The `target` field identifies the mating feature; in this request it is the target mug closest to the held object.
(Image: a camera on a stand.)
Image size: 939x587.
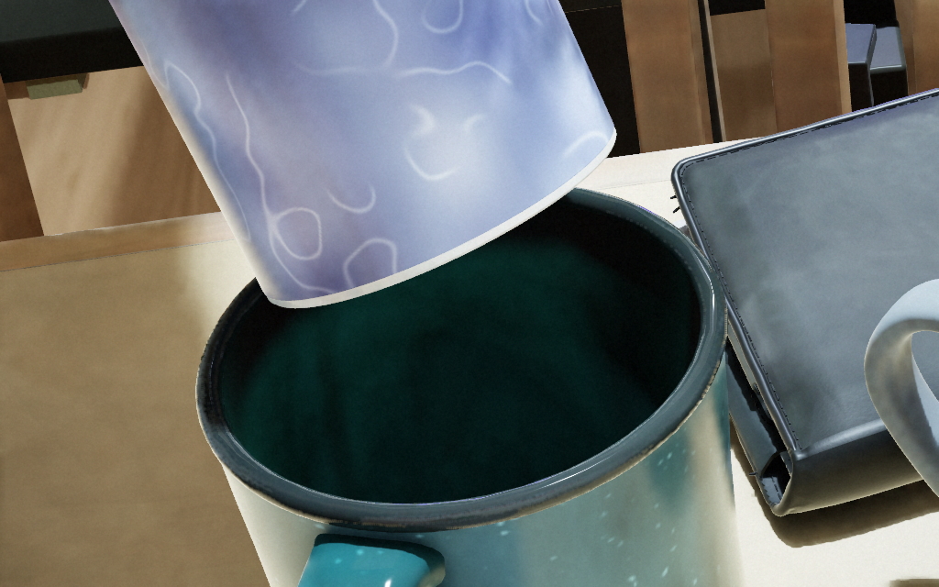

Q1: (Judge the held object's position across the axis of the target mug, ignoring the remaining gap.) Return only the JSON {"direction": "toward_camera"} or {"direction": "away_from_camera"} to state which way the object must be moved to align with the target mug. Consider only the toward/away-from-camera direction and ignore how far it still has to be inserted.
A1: {"direction": "toward_camera"}

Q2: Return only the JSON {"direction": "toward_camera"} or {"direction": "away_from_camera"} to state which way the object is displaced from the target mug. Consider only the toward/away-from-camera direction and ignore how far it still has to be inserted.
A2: {"direction": "away_from_camera"}

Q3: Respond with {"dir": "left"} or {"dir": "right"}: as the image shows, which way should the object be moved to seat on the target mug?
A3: {"dir": "left"}

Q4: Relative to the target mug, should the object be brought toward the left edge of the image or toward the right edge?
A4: It should be brought toward the left edge.

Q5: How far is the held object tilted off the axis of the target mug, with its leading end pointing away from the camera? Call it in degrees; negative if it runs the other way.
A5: -21

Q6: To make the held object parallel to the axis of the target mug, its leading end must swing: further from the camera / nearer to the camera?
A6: further

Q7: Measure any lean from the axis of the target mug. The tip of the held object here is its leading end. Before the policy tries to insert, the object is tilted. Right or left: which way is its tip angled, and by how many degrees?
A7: Right, 13 degrees

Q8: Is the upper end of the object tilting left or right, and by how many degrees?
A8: Left, 13 degrees

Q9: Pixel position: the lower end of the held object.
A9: (441, 213)

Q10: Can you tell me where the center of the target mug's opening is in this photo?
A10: (456, 335)

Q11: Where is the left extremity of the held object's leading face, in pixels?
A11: (268, 296)

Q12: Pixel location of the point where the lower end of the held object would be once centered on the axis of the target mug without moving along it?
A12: (439, 264)

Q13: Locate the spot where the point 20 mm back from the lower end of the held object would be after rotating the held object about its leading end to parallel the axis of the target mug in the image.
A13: (422, 128)
